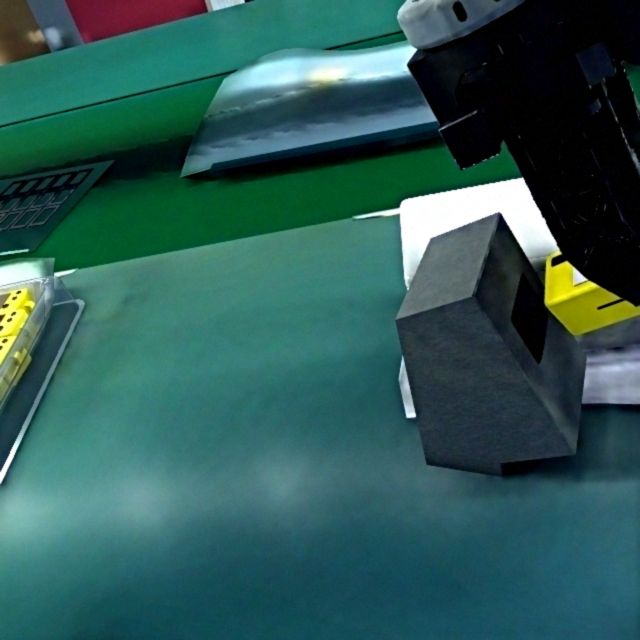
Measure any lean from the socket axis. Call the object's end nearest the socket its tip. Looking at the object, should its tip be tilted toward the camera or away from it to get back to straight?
toward

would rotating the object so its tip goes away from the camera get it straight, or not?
no

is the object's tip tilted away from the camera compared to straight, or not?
yes

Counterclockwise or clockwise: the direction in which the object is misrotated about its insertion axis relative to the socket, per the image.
counterclockwise

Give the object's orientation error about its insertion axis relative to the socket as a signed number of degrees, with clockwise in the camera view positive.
-9°

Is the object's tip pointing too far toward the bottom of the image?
Yes

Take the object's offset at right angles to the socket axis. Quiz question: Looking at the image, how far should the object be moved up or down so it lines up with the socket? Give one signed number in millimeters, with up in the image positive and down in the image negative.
-4.9 mm

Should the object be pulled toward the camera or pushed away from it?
pulled

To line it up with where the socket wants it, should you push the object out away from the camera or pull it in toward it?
Pull in
